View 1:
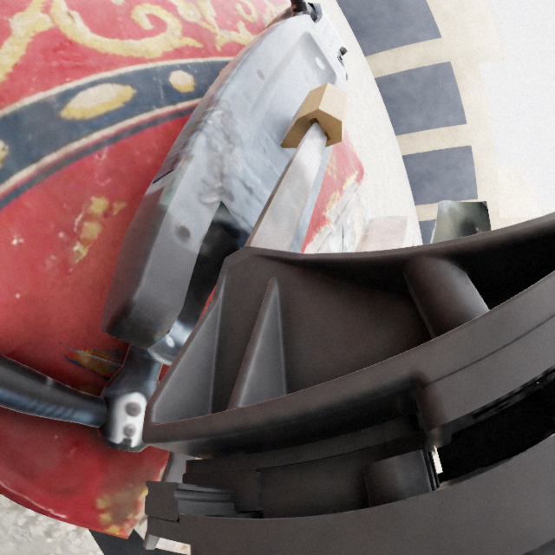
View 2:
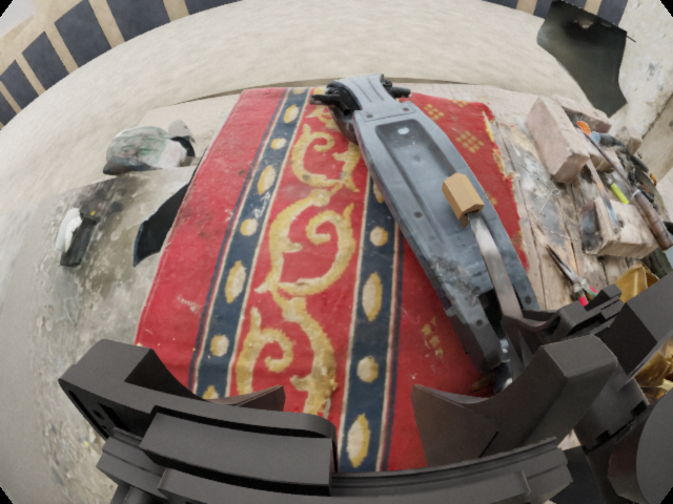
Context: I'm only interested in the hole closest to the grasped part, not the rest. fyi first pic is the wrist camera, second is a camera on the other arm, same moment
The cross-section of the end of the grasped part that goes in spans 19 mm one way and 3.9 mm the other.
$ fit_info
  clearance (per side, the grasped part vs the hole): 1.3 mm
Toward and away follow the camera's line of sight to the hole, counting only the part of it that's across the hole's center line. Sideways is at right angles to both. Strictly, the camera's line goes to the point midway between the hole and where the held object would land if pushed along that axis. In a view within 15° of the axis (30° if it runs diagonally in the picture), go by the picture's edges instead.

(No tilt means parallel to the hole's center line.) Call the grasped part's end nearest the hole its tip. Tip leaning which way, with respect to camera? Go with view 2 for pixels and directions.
Away from the camera.
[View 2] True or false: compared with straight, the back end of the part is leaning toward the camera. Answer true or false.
true
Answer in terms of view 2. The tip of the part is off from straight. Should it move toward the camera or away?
toward
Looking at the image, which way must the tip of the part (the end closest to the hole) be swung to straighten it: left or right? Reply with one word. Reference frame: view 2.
left
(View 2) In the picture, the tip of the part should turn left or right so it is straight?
left
